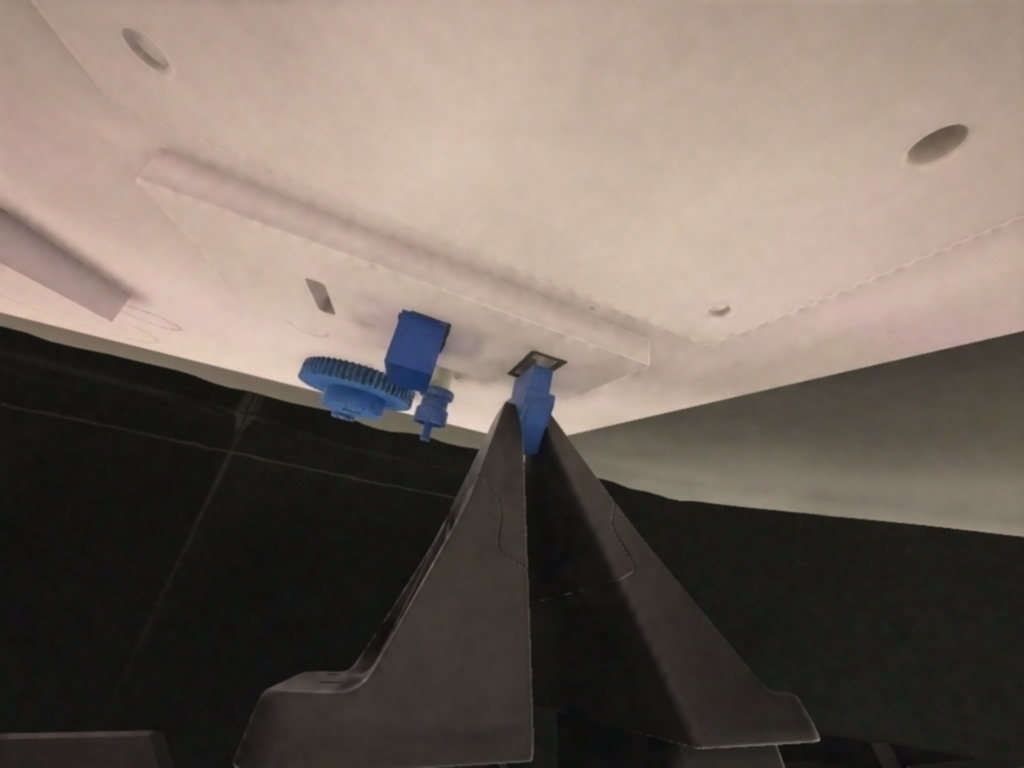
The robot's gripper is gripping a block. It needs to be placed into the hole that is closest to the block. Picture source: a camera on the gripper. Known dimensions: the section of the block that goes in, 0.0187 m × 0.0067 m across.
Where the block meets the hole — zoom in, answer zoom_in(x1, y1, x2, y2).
zoom_in(460, 320, 600, 460)
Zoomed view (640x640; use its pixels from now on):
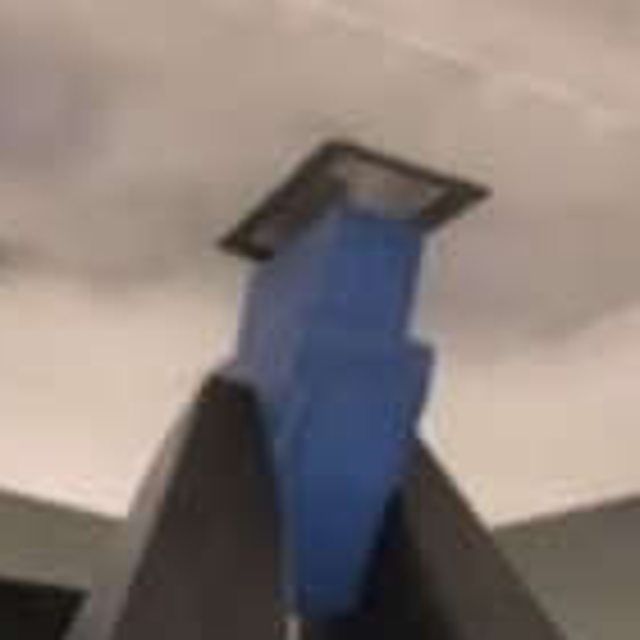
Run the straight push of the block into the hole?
Not yet. Shift the block 0.0042 m to the near side. Then guide it straight in.
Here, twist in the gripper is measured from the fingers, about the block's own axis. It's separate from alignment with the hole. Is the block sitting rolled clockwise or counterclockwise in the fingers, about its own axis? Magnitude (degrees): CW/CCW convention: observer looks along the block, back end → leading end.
0°
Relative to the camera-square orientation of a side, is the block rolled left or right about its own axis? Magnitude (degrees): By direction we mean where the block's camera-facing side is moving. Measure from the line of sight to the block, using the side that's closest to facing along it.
right, 20°
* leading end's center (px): (331, 253)
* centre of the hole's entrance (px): (340, 222)
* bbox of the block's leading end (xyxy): [249, 200, 427, 296]
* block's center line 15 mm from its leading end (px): (297, 444)
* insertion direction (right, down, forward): [0.18, -0.92, 0.34]
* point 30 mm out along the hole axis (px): (268, 639)
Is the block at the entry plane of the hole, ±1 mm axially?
yes
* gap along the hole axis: 0.0007 m
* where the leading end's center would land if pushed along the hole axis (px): (333, 244)
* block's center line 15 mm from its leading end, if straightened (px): (298, 444)
